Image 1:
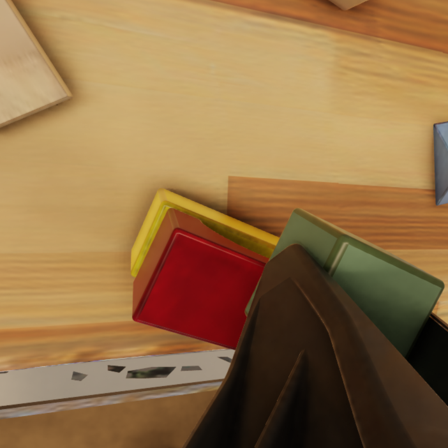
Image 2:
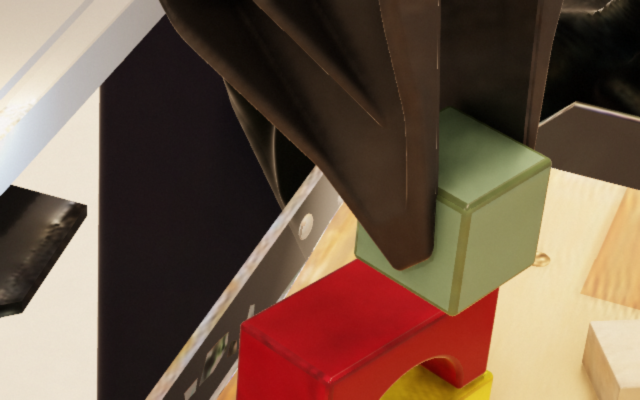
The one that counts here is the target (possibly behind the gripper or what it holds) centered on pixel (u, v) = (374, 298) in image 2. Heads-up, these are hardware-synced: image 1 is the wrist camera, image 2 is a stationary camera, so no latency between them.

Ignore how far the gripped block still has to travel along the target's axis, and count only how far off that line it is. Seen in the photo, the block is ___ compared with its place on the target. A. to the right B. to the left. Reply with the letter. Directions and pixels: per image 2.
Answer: A
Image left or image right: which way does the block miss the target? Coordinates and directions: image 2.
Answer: Image right
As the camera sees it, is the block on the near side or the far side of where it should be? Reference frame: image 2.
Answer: the near side
